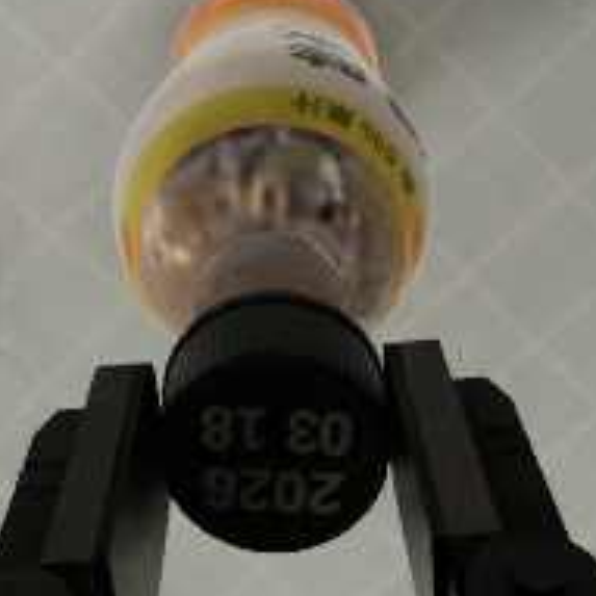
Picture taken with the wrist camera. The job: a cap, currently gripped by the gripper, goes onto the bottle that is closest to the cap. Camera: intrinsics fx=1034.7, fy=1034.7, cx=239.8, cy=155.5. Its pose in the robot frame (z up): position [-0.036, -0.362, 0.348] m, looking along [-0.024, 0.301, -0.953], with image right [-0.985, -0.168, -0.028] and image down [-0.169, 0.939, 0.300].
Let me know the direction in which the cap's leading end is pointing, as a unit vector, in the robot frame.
[0.00, -0.01, -1.00]
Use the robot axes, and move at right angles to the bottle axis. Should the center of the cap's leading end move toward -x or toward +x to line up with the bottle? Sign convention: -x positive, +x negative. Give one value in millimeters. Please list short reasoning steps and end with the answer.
Move to the right ≈ -0.4 mm, along [-0.98, -0.18, 0.00]
Move further from the camera ≈ 3.2 mm, along [-0.18, 0.98, 0.00]
x: -0.4 × -0.98 + 3.2 × -0.18 = -0.2 mm
Final answer: +0.2
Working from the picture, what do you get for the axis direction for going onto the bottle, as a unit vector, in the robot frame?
[0.00, 0.00, -1.00]
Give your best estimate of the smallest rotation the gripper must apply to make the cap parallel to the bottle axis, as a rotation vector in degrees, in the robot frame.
[1, 0, 0]
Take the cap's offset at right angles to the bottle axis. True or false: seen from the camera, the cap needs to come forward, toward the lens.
False
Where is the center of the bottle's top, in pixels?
(271,346)
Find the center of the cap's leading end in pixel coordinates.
(274,389)
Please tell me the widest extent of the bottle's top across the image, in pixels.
161 px
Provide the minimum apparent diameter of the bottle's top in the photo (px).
143 px
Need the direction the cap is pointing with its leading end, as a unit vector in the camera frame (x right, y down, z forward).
[0.03, -0.31, 0.95]
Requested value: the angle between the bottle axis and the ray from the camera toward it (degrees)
28 deg
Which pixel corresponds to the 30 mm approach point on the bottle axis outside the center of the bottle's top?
(271,458)
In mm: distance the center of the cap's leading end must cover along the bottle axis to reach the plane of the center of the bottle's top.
18.5 mm
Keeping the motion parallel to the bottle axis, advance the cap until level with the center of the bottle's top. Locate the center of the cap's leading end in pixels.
(273,328)
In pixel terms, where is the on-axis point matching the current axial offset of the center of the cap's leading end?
(271,410)
